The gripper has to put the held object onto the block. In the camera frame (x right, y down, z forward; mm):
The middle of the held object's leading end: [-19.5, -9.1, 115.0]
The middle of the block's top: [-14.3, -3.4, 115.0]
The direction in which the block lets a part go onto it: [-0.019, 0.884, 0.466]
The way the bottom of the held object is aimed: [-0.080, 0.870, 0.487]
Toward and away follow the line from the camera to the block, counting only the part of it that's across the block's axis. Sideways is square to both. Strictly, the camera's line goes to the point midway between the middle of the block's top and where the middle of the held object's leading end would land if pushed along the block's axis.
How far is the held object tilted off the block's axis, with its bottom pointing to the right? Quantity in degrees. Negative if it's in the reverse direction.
-3
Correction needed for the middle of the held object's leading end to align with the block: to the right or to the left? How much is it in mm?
4.8 mm right
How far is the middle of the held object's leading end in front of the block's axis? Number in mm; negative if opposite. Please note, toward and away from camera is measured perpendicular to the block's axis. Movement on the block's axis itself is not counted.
-3.4
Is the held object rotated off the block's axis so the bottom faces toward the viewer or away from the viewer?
Away
